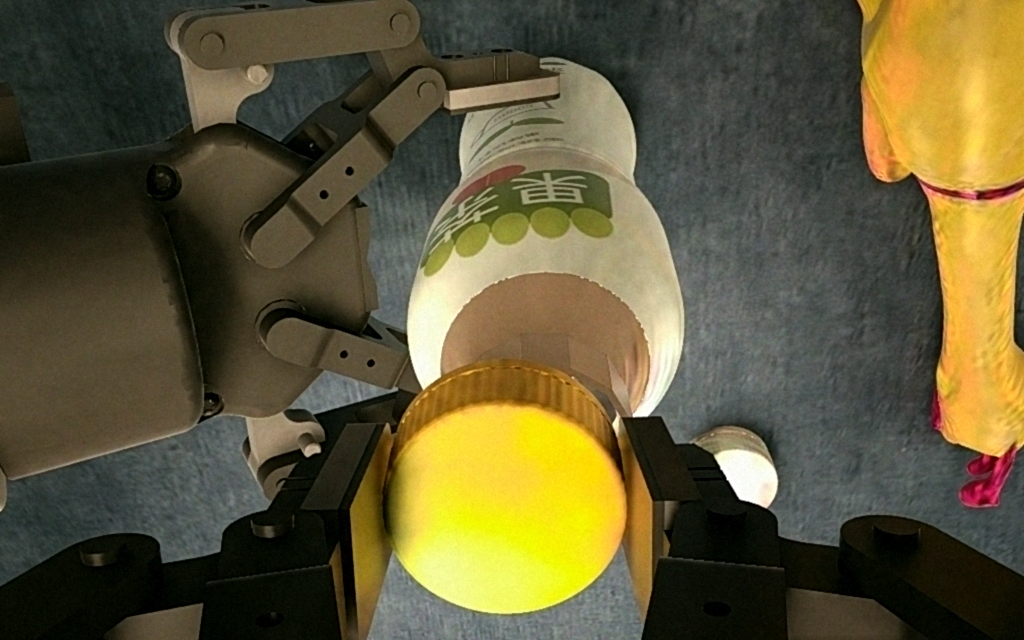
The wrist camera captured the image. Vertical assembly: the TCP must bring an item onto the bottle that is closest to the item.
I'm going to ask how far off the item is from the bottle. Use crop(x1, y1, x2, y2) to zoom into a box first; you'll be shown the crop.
crop(220, 170, 690, 640)
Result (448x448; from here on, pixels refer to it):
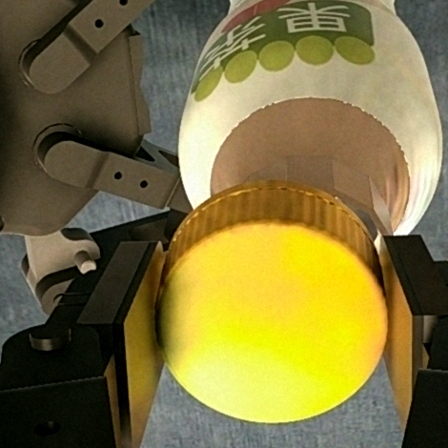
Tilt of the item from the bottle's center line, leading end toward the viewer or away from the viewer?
Away
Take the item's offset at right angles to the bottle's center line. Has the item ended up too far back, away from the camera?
No
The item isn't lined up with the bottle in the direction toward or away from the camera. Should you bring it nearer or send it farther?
Farther
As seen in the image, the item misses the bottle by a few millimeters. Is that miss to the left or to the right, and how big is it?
To the left, 6.8 mm
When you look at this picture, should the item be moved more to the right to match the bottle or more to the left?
right
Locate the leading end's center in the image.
(272,278)
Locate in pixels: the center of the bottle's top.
(308,262)
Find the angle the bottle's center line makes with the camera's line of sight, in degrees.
33°
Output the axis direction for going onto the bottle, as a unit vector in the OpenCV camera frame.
[0.02, -0.43, 0.90]
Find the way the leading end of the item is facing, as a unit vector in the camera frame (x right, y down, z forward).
[0.01, -0.35, 0.94]
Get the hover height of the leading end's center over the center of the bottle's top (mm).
9.9 mm
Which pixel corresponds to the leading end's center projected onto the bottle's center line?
(309,292)
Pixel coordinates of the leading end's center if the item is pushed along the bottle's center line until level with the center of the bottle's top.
(273,248)
